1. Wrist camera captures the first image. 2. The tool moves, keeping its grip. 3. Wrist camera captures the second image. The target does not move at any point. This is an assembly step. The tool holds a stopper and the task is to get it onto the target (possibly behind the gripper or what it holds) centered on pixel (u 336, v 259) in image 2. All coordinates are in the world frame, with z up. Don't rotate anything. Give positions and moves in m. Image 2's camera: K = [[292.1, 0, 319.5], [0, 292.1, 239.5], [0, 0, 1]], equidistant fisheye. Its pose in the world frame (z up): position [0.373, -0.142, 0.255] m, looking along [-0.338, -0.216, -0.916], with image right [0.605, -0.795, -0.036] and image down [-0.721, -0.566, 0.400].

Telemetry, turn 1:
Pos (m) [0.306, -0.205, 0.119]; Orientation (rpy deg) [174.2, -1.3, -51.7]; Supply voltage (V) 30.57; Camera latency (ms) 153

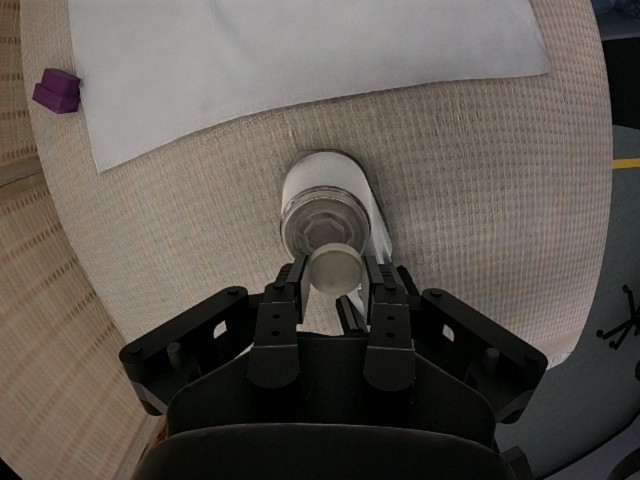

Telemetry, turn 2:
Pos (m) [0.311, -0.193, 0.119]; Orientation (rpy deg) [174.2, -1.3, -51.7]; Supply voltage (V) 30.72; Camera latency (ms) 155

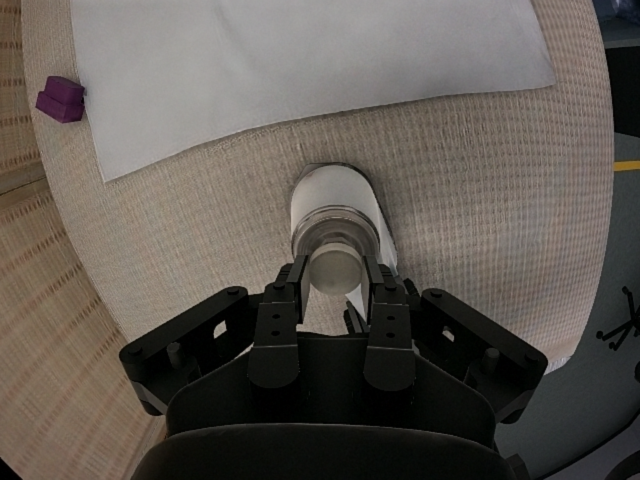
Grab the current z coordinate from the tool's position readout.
0.119
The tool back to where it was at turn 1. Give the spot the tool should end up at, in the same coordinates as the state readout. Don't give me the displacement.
[0.306, -0.205, 0.119]
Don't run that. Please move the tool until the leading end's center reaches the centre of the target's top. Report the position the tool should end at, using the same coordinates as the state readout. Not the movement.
[0.313, -0.192, 0.114]
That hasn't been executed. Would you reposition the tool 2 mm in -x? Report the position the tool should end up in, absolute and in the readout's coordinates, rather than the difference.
[0.309, -0.193, 0.119]
